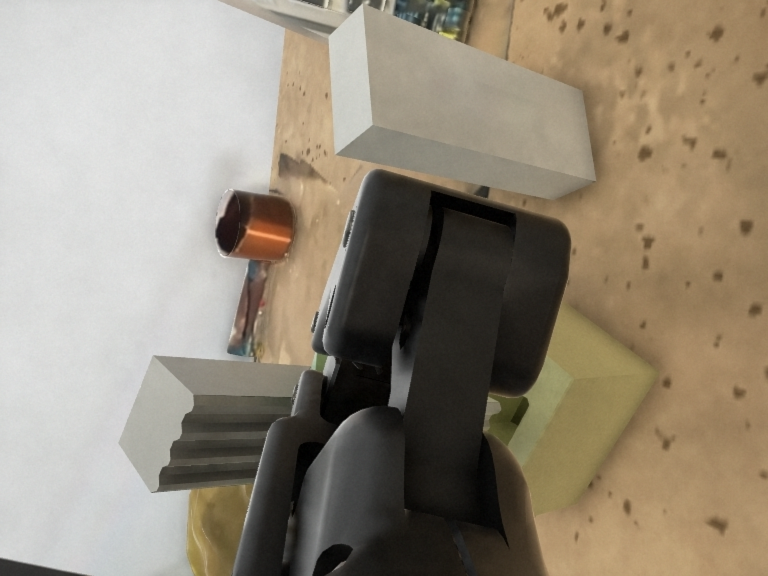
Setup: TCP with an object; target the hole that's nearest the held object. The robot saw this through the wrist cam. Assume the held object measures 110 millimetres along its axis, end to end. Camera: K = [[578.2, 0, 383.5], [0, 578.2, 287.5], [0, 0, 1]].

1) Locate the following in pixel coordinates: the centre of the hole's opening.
(483, 417)
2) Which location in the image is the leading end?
(453, 421)
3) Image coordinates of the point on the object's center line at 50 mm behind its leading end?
(347, 422)
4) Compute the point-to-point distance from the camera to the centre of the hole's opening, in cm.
21.8 cm
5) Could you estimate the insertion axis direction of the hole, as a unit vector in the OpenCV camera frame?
[0.81, 0.04, 0.58]
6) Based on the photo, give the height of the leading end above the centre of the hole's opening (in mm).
8 mm
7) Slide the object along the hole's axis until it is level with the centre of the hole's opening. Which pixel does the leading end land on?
(469, 419)
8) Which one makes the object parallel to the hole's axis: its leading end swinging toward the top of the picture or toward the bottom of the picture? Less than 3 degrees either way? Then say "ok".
up
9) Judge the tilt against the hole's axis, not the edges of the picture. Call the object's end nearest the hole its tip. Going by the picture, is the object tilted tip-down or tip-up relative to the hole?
tip-down
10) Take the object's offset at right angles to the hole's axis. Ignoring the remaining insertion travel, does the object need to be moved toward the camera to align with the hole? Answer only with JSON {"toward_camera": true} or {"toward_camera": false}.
{"toward_camera": true}
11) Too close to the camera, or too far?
Too far.
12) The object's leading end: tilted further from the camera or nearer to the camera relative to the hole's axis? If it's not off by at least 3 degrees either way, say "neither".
further
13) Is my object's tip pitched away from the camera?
Yes.
